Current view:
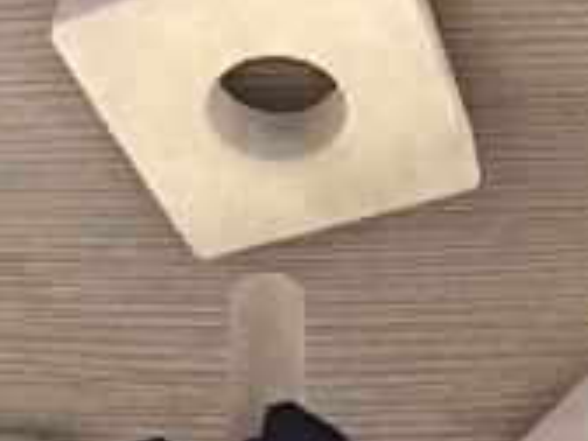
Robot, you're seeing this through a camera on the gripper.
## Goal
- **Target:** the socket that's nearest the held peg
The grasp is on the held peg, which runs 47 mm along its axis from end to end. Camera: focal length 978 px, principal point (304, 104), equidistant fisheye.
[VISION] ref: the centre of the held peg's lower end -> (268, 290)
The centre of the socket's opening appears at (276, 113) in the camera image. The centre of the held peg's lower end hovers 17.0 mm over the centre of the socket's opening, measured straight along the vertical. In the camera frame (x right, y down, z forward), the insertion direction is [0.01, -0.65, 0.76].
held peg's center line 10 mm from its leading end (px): (267, 359)
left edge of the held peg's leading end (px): (232, 289)
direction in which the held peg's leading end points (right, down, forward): [0.00, -0.70, 0.72]
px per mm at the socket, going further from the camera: 6.0
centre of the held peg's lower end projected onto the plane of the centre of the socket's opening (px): (272, 192)
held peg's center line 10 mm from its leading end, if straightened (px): (266, 356)
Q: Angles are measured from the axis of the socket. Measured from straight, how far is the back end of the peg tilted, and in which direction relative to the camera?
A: 4°, away from the camera
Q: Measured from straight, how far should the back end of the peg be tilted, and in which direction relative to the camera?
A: 4°, toward the camera
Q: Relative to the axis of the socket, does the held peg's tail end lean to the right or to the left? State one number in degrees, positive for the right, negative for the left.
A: 1
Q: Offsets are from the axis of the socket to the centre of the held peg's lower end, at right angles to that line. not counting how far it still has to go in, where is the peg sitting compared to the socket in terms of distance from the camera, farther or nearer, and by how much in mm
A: farther, 14 mm
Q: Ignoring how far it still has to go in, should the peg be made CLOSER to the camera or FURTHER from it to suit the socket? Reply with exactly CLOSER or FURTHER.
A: CLOSER
